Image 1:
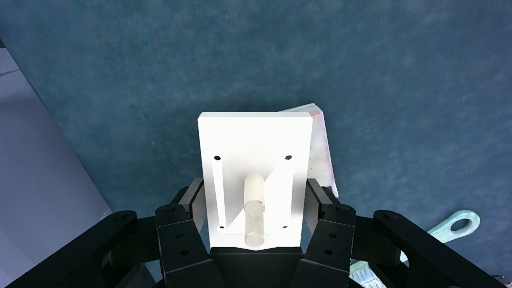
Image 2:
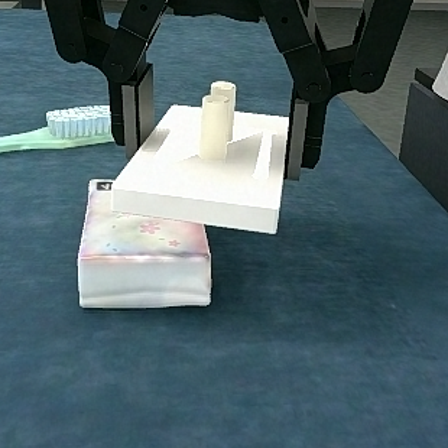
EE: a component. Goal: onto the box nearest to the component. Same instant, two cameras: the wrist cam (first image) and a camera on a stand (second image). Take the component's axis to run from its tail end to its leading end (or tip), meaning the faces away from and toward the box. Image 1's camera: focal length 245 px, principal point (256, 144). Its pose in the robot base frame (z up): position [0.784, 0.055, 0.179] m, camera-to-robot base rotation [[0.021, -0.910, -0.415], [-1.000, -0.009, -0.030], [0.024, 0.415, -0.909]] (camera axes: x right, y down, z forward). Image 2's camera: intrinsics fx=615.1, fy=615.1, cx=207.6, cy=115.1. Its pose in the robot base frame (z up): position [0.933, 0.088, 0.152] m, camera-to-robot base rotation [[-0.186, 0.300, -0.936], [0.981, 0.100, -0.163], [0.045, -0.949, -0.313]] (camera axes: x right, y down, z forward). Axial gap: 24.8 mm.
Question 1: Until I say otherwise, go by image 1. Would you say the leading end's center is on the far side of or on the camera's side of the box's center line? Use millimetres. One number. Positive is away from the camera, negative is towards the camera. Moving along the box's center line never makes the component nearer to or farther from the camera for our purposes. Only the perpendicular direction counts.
-6.2
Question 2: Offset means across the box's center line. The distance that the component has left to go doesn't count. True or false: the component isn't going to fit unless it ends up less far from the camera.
False
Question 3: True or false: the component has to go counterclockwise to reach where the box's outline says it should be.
True.
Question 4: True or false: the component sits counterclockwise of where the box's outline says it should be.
False.
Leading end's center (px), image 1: (255, 187)
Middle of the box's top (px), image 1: (296, 167)
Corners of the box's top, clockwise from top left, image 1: (247, 131), (324, 110), (338, 198), (273, 214)
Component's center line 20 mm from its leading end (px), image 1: (255, 207)
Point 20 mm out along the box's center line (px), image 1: (301, 182)
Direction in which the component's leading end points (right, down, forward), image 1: [-0.01, -0.41, 0.91]
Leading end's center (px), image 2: (213, 168)
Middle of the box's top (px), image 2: (143, 212)
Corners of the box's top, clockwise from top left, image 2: (90, 178), (195, 178), (211, 255), (75, 257)
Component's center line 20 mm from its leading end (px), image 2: (216, 124)
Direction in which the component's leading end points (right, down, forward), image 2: [-0.06, 0.95, 0.32]
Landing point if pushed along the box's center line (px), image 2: (211, 220)
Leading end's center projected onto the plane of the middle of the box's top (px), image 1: (254, 167)
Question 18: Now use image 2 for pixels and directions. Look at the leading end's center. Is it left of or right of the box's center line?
Right
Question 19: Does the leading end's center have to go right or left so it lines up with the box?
Left
